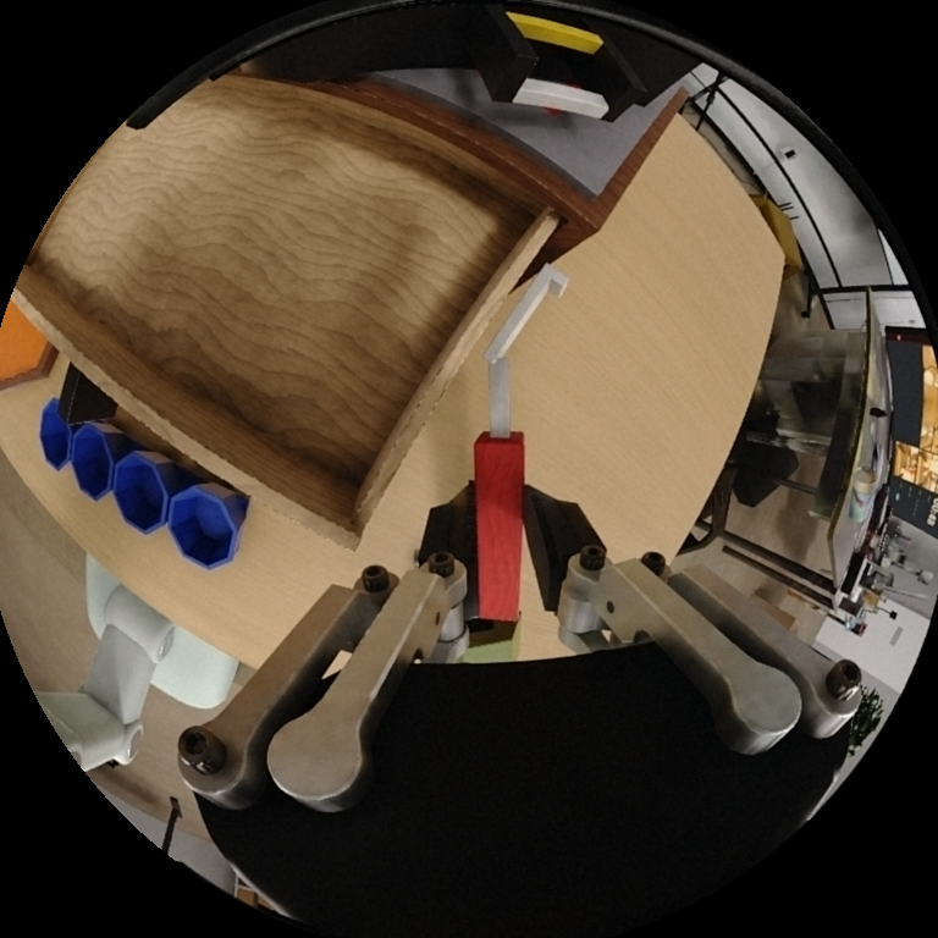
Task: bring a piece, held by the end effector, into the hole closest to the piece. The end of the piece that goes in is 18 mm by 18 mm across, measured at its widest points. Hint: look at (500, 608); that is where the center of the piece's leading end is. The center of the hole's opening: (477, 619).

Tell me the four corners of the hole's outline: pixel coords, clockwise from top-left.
(454, 610), (491, 604), (502, 627), (462, 634)
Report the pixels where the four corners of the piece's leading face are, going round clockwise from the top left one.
(483, 595), (520, 597), (518, 623), (478, 620)
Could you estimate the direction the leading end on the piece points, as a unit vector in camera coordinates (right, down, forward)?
[0.04, 0.95, 0.32]
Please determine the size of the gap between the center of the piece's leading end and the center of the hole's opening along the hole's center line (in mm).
12 mm
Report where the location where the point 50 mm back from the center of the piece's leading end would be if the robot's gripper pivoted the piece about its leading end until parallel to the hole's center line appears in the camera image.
(499, 509)
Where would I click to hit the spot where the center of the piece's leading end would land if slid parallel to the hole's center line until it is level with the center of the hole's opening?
(500, 627)
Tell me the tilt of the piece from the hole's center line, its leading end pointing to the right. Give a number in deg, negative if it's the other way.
-0.6
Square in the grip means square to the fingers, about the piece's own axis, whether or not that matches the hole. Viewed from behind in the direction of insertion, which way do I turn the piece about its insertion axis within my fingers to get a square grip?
Anticlockwise
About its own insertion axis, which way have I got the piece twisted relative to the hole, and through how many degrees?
Clockwise, through 22.4 degrees.
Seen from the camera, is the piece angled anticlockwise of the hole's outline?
No
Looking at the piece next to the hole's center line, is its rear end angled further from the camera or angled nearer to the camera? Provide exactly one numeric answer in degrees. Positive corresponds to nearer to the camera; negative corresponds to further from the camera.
+5.7
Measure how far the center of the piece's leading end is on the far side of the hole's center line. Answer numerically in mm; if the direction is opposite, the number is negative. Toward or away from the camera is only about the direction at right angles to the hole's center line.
-8
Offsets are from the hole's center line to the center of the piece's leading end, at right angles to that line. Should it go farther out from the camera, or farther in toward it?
Farther out from the camera, 8 mm.
